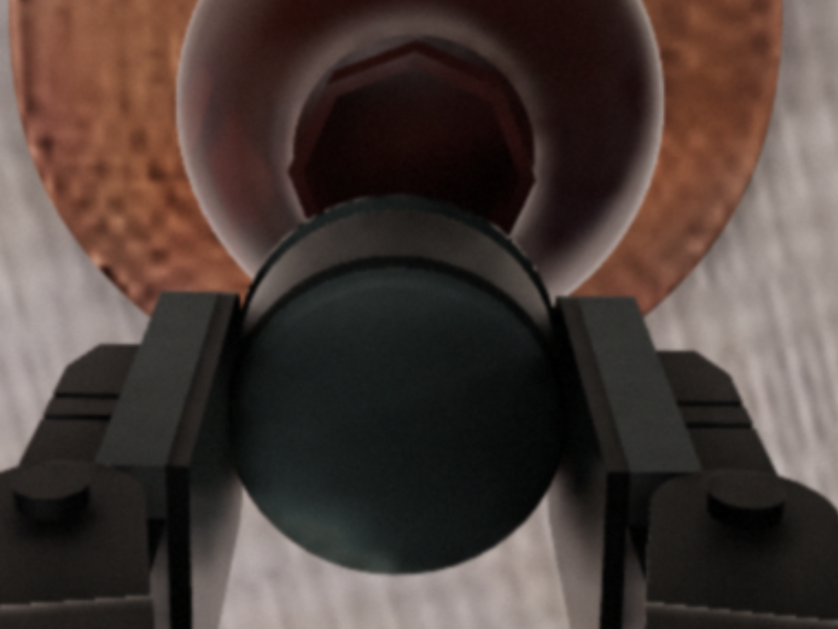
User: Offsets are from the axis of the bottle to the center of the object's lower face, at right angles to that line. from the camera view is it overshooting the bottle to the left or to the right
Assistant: to the left

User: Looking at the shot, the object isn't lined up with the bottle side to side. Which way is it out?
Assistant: Left

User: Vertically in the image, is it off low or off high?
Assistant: Low

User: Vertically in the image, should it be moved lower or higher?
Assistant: Higher

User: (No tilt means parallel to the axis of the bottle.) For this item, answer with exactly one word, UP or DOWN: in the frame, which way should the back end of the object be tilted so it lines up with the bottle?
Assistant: UP
